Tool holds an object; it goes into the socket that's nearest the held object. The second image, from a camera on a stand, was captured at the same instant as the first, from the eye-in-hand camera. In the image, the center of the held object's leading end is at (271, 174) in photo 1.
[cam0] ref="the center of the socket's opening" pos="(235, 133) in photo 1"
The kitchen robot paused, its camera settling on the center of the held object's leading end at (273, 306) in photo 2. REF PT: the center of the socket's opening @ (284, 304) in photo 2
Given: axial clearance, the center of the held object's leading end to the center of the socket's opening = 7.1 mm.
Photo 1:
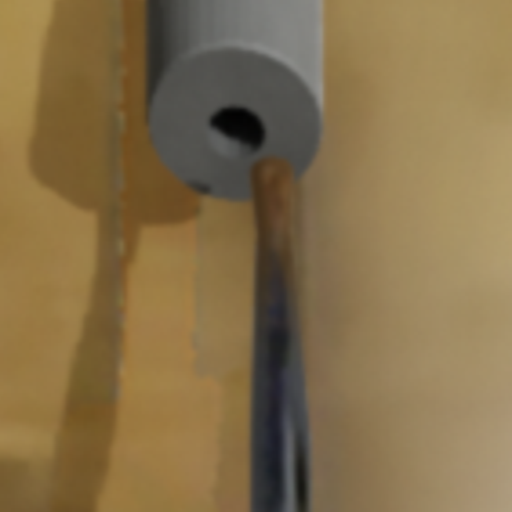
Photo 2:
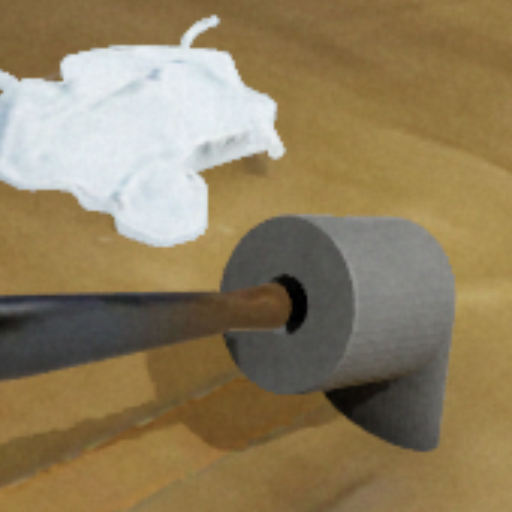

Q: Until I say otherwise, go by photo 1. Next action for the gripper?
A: Shift the object 4 mm to the left and 2 mm further from the camera. Then guide it straight in.

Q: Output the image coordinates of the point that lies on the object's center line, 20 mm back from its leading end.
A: (274, 346)

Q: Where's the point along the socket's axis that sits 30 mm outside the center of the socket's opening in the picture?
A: (238, 380)

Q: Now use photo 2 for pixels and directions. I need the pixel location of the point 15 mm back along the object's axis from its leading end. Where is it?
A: (164, 317)

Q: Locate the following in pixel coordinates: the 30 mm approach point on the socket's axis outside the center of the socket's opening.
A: (61, 322)

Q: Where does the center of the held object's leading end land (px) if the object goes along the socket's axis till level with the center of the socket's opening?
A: (316, 302)

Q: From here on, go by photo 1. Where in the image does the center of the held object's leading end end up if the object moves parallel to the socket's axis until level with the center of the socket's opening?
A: (270, 115)
